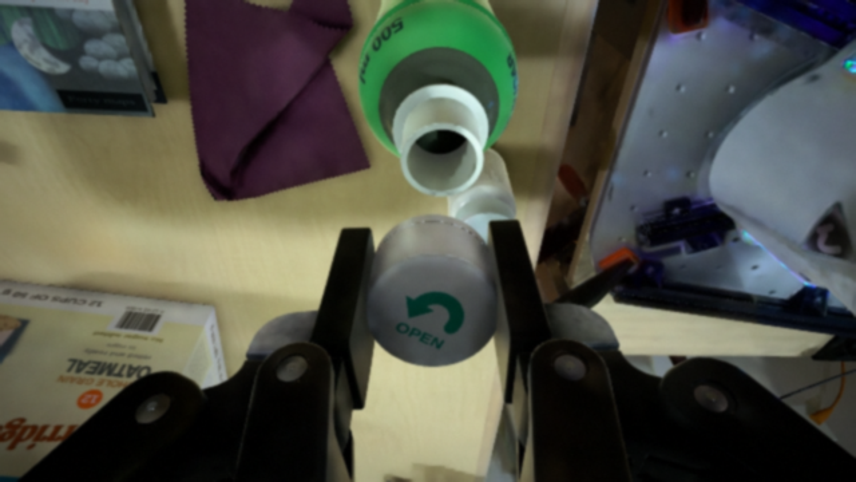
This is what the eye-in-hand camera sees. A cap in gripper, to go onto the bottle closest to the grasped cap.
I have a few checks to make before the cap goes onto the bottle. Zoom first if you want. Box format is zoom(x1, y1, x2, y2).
zoom(240, 20, 590, 370)
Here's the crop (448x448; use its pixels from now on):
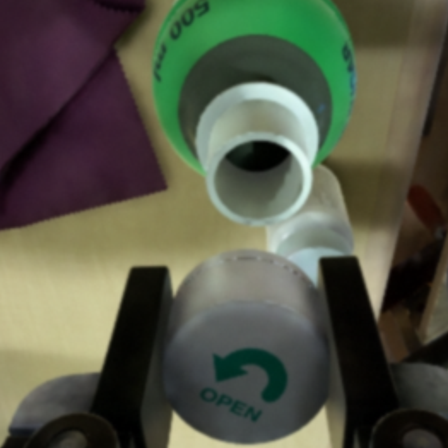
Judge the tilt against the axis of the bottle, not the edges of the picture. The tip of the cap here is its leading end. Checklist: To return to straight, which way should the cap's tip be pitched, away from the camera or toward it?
The tip should be pitched 15° toward the camera.
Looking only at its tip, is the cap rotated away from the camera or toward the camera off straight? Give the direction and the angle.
Away from the camera, 15°
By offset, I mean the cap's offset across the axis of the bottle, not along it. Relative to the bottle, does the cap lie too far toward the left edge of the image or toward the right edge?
It lies too far toward the left edge.
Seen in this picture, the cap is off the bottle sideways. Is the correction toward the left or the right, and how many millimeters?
Toward the right, 4 mm
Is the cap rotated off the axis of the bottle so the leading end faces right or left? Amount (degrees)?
0 degrees
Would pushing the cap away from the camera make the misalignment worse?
Yes
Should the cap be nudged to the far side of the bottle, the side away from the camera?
No
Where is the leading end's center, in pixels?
(247, 319)
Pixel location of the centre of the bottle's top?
(258, 182)
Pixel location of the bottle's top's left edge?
(205, 184)
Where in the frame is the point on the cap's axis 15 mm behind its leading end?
(246, 360)
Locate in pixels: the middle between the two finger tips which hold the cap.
(246, 300)
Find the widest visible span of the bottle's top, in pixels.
107 px
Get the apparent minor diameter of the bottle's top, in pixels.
94 px
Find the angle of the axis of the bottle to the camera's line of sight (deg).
29 degrees
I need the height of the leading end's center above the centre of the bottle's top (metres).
0.034 m
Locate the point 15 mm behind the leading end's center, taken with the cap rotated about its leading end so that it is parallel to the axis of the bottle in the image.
(247, 376)
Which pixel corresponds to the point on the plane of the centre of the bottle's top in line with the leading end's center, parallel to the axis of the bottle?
(245, 224)
